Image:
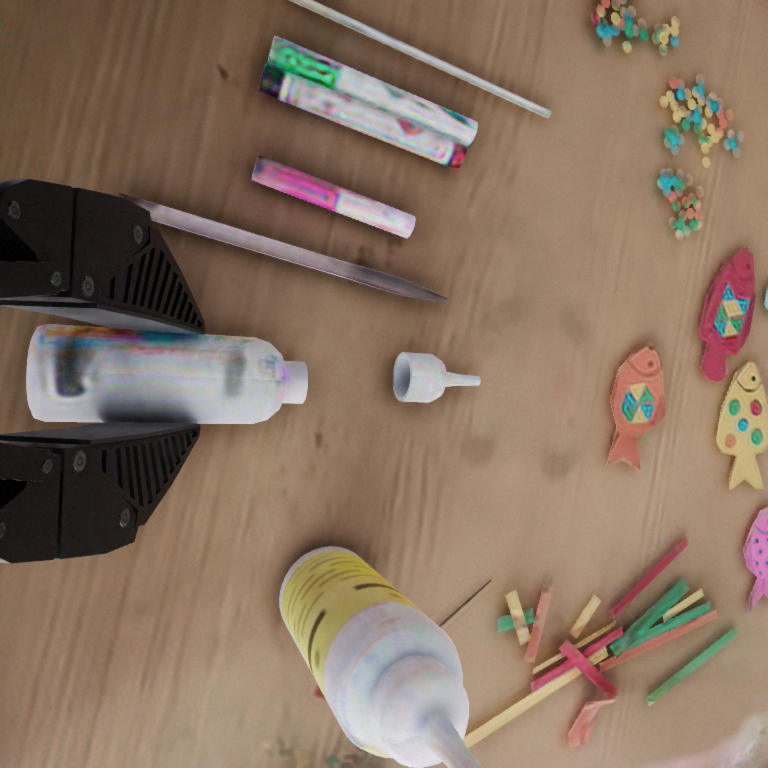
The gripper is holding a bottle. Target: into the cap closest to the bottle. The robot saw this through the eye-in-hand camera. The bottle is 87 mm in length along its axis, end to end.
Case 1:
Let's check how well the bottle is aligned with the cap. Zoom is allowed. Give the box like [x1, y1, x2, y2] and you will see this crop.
[90, 110, 500, 520]
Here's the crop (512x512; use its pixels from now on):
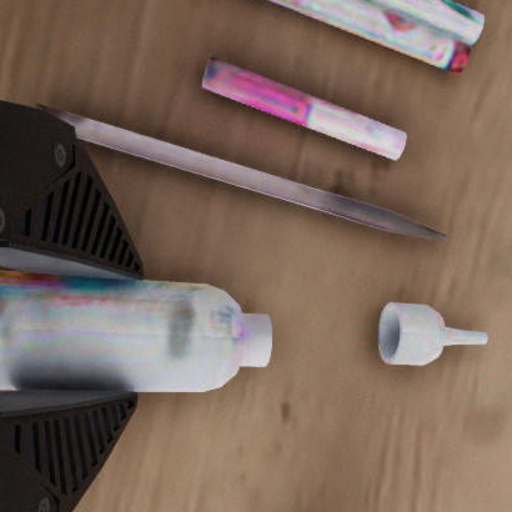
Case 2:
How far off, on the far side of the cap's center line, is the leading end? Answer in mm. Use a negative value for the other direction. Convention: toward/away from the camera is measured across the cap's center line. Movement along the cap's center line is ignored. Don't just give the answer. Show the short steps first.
Leading end at (265, 340), cap at (389, 333)
Gap along the axis ≈ 41.4 mm
Pushed straight in, it lands at (393, 346)
Its miss has a component of 5.1 px closer to the camera
Scale that way ≈ 1.24 px/mm
Offset = 5.1 / 1.24 = 4.1 mm
Answer: -4.1
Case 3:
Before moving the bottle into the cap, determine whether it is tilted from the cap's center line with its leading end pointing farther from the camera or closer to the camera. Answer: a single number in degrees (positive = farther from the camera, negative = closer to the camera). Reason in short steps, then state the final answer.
If it were straight, the bottle would be seen about 76° from end-on
It's seen about 75° from end-on
Its back end leans 76 - 75 = 1° closer to the camera, so its leading end points farther from the camera
Answer: +1
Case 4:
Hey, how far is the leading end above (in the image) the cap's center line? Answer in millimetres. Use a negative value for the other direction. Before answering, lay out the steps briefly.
Leading end at (265, 340), cap at (389, 333)
Gap along the axis ≈ 41.4 mm
Pushed straight in, it lands at (393, 346)
Its miss has a component of 13.7 px down in the image
Scale that way ≈ 3.14 px/mm
Offset = 13.7 / 3.14 = 4.4 mm
Answer: -4.4
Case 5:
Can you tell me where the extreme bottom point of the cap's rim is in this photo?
(388, 359)
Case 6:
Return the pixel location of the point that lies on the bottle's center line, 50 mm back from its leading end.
(84, 333)
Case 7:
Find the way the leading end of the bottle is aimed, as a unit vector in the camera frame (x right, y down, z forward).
[0.92, 0.04, 0.38]
